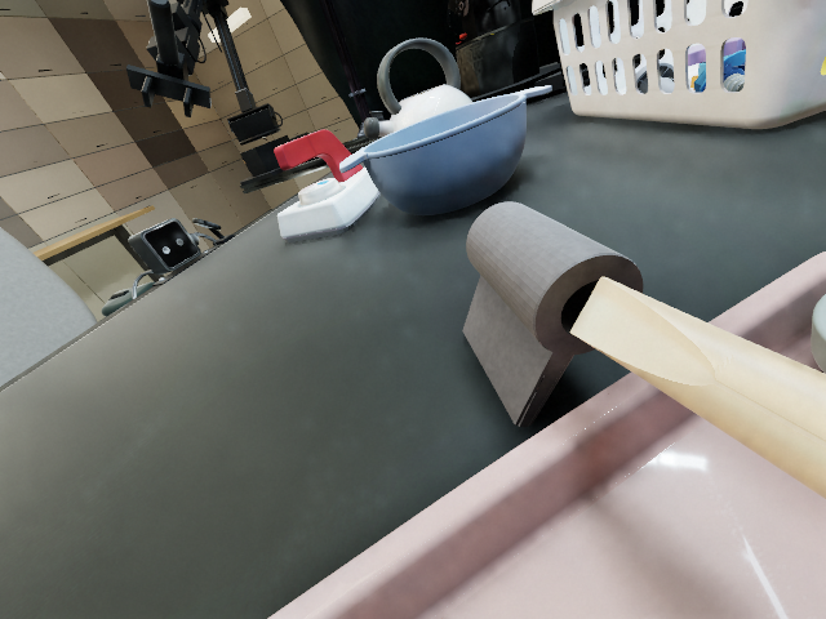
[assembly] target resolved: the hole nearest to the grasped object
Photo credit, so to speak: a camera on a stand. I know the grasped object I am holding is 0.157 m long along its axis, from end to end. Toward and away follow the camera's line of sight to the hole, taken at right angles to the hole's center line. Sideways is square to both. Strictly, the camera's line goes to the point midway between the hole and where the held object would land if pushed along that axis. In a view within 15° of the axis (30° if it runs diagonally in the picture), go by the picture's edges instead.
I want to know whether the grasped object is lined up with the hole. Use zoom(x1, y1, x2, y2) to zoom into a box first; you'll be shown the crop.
zoom(396, 150, 826, 580)
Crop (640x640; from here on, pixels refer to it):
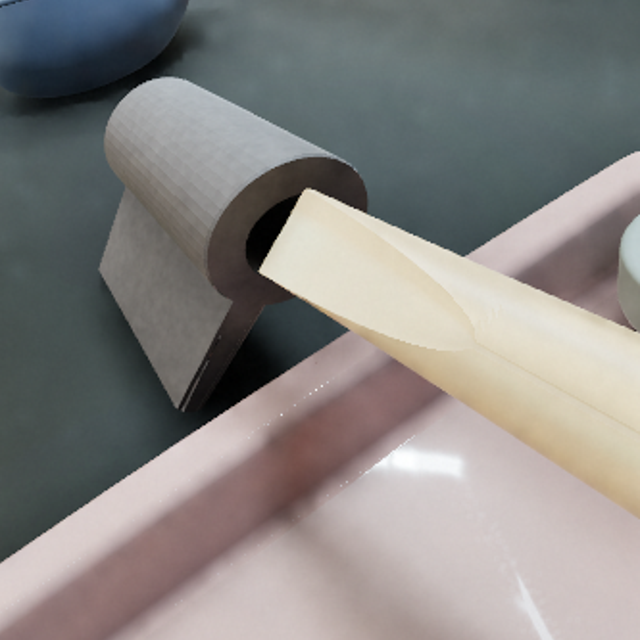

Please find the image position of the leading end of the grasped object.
(287, 232)

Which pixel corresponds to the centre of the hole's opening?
(287, 237)

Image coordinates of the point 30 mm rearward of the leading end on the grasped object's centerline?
(552, 376)

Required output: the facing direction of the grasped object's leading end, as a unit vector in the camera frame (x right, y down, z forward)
[-0.33, -0.42, 0.84]

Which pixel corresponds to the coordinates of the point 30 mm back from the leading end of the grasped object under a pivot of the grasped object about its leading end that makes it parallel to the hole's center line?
(503, 401)

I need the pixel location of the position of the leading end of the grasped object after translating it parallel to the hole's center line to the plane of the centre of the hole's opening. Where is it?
(272, 221)

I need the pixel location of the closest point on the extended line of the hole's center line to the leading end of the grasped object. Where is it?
(302, 248)

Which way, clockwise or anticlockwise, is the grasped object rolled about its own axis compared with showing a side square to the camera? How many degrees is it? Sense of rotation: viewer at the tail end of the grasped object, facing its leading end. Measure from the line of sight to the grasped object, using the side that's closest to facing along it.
anticlockwise, 8°

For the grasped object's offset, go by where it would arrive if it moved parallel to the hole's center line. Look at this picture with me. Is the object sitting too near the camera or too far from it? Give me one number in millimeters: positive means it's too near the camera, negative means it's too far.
+4.3 mm

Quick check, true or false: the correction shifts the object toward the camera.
False

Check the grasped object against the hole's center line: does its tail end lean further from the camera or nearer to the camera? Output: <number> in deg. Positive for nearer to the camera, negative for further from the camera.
-5

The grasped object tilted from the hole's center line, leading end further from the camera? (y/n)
no

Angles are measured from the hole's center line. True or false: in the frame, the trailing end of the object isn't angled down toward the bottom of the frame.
True

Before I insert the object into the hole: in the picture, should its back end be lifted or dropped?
Dropped
